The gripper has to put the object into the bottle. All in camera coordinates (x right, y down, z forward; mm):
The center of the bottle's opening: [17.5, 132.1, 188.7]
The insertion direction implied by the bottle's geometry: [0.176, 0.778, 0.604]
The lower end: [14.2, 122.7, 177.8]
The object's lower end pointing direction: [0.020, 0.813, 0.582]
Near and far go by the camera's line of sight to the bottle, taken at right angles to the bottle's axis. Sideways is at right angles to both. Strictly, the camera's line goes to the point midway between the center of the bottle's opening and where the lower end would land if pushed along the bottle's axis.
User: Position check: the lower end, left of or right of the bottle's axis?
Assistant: left
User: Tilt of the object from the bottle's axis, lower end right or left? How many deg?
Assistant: left, 9°
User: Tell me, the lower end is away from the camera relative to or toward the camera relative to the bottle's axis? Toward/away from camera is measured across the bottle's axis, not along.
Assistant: toward
